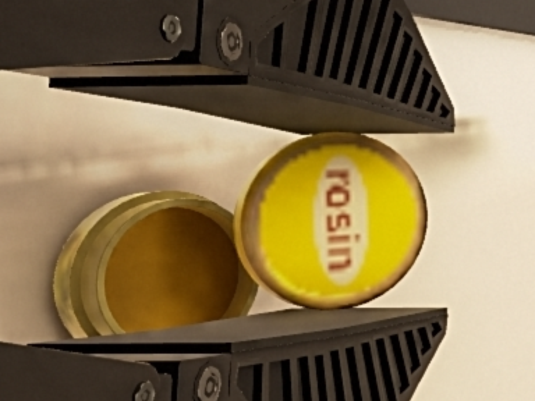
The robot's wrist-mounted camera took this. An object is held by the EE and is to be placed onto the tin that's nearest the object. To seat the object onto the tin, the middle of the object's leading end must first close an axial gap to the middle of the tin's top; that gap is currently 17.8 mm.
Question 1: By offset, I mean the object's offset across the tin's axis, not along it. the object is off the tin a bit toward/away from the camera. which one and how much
away, 16 mm
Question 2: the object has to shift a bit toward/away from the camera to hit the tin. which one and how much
toward, 16 mm
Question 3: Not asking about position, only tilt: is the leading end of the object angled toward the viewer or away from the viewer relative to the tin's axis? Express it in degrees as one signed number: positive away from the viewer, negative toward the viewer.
17
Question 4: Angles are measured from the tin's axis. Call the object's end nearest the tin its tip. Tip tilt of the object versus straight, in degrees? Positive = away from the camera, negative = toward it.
+17°
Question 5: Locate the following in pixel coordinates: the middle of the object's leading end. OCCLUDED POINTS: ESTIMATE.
(328, 220)
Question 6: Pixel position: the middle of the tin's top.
(183, 276)
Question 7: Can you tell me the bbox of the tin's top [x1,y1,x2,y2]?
[95, 197, 261, 357]
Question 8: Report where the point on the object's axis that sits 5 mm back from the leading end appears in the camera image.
(335, 220)
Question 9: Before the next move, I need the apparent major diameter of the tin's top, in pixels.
169 px
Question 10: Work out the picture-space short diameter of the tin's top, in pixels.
152 px
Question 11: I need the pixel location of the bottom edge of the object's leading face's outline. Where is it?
(325, 308)
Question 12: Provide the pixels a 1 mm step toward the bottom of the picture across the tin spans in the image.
5.9
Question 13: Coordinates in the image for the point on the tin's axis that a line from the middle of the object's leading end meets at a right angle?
(232, 277)
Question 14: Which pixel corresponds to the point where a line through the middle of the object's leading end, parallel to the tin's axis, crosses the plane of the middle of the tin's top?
(277, 223)
